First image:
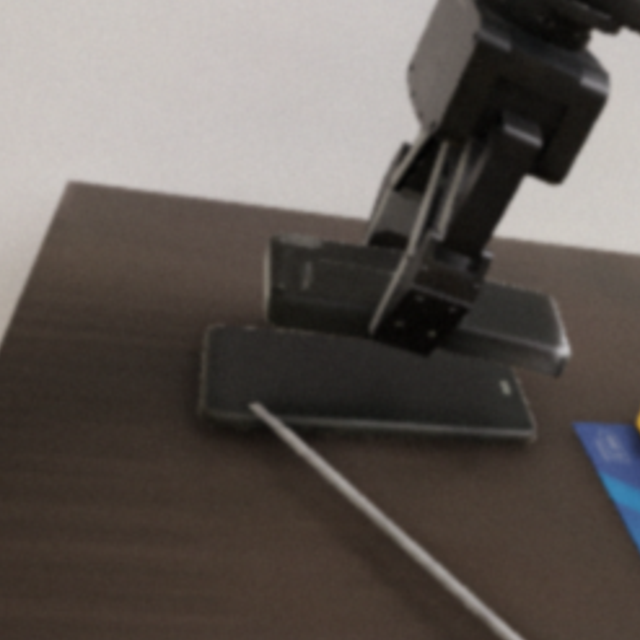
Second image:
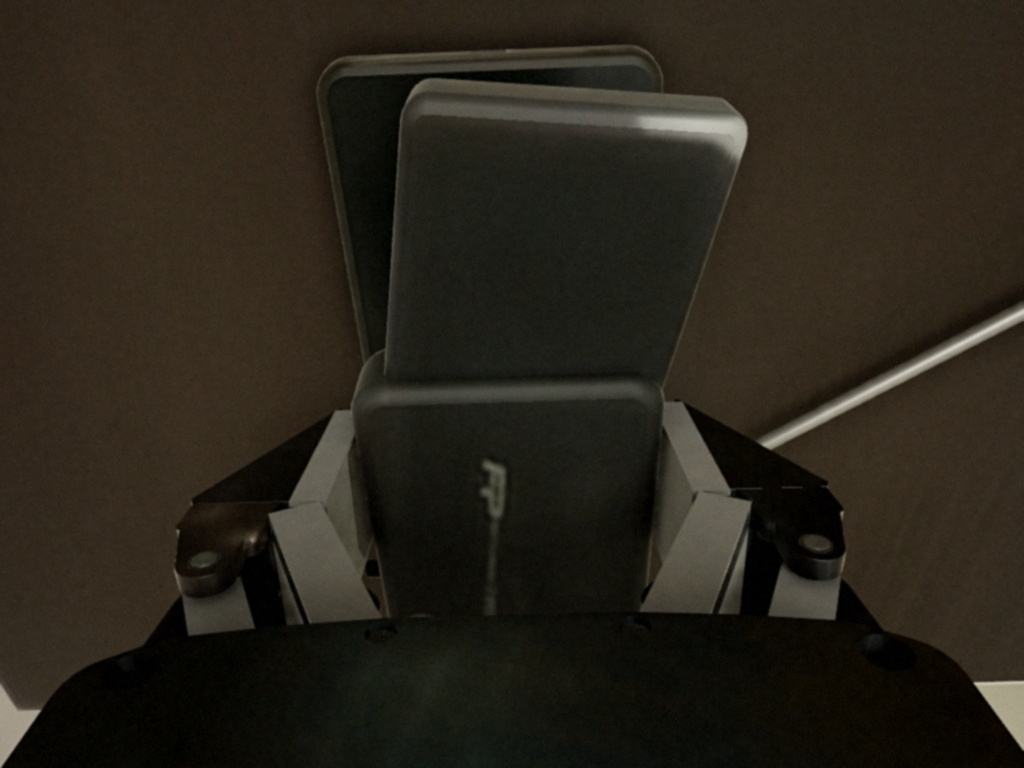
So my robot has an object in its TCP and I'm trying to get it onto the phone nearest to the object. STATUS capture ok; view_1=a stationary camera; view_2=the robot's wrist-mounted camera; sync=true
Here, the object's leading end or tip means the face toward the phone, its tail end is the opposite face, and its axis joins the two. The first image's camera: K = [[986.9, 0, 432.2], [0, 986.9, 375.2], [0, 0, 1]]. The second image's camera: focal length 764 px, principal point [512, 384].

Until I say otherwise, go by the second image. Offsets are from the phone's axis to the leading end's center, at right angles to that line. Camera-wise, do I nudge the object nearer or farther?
farther
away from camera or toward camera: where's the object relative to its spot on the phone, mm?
toward camera, 12.5 mm
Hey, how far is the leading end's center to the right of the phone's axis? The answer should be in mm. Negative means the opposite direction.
3.2
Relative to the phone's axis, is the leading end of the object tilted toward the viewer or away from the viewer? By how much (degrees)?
3 degrees away
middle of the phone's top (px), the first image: [369, 376]
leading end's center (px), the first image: [410, 316]
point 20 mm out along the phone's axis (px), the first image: [376, 340]
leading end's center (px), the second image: [518, 413]
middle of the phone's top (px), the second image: [503, 366]
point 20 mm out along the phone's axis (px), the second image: [504, 414]
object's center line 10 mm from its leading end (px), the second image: [519, 442]
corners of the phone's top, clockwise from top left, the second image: [309, 65], [667, 51], [626, 557], [398, 566]
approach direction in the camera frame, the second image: [-0.02, -0.58, 0.81]
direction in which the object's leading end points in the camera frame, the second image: [-0.01, -0.54, 0.84]
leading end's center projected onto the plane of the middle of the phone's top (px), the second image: [514, 323]
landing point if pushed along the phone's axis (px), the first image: [396, 383]
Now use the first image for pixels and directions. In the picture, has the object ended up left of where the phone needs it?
No
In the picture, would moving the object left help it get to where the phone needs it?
Yes
